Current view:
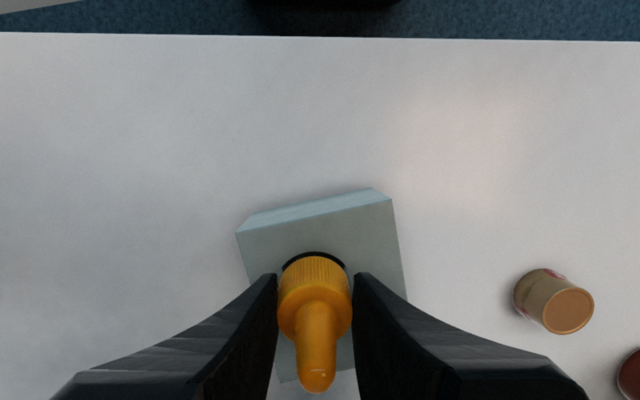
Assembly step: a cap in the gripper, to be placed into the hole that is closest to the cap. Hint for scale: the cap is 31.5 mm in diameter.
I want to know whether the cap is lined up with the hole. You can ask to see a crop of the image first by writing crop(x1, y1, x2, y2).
crop(200, 180, 420, 400)
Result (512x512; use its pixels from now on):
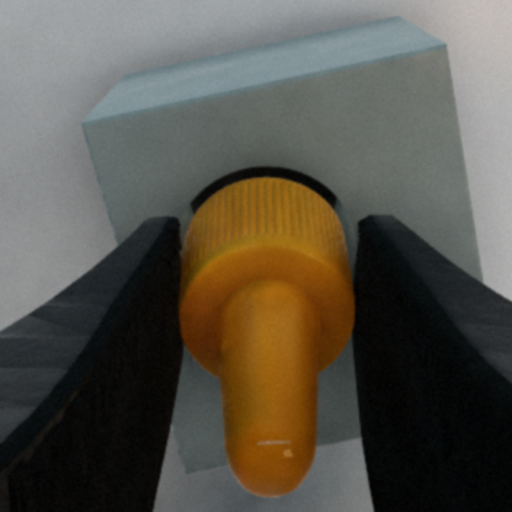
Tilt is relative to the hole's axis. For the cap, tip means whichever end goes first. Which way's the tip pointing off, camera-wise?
Toward the camera.
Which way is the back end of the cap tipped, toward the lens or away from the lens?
Away from the lens
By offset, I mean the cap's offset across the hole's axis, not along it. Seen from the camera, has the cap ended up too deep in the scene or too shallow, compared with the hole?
Too shallow
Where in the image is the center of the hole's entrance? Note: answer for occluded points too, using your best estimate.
(265, 251)
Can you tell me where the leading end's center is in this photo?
(265, 246)
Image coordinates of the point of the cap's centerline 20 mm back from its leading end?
(267, 321)
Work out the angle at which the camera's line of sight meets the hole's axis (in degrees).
31.0
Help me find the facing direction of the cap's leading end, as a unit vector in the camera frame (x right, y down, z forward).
[-0.04, -0.28, 0.96]
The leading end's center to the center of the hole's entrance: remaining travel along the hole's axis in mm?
4 mm
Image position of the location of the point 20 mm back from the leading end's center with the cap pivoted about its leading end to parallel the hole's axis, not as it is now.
(267, 312)
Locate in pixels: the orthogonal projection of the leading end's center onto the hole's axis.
(265, 263)
